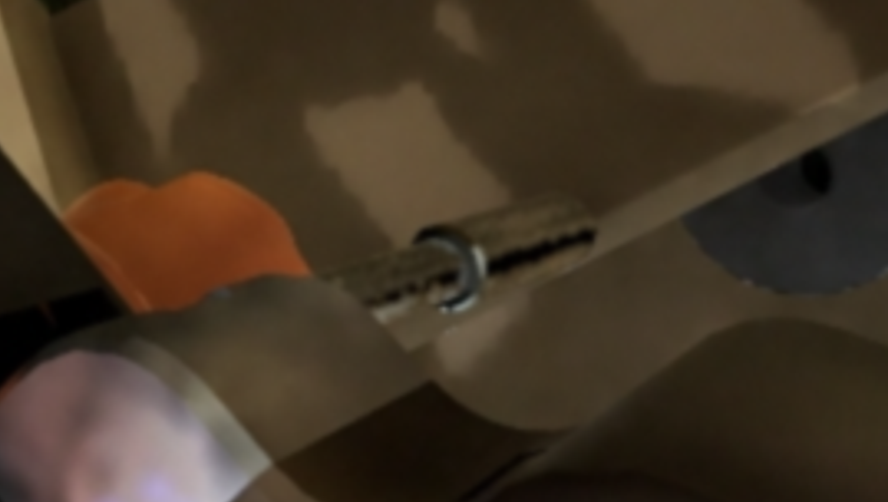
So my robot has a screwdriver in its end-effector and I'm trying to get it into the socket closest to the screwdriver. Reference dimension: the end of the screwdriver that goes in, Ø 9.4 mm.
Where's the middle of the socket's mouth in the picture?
(793, 173)

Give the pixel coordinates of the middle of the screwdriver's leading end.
(590, 218)

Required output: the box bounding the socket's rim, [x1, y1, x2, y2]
[756, 139, 830, 207]

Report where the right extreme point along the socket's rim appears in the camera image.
(831, 175)

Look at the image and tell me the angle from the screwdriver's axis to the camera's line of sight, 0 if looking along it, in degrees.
21°

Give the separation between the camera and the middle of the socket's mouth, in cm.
29.1 cm

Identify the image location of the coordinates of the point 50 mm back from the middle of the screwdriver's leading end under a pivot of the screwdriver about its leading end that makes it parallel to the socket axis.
(413, 256)

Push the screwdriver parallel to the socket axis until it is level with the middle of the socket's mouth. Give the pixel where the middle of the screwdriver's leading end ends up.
(785, 177)

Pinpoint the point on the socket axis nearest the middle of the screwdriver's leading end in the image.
(600, 214)

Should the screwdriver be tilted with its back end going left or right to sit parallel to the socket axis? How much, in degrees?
Left, 1°

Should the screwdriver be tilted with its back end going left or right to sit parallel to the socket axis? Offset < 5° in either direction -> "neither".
neither

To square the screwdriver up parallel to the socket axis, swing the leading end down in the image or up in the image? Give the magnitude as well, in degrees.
Down, 2°

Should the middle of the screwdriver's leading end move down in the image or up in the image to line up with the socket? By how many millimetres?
Up, 0.7 mm
